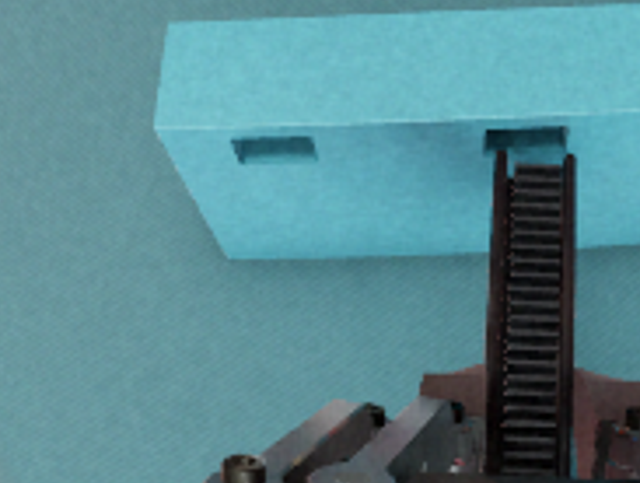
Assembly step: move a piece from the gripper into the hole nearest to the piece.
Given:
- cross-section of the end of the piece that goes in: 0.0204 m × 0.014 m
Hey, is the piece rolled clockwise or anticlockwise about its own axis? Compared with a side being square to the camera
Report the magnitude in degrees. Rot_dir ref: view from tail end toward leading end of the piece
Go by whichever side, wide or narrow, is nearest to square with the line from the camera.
Clockwise, 4 degrees

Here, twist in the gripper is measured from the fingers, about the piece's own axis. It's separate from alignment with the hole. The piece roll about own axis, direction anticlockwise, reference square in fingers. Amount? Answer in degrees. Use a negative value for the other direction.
-1

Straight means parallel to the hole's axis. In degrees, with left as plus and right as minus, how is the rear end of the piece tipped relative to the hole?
+6°

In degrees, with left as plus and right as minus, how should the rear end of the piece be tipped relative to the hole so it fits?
-6°
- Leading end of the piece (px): (534, 162)
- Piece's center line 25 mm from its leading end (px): (531, 253)
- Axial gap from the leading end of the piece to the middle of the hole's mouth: 4.0 mm
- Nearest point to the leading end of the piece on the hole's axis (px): (527, 156)
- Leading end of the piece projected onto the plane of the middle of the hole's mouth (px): (532, 148)
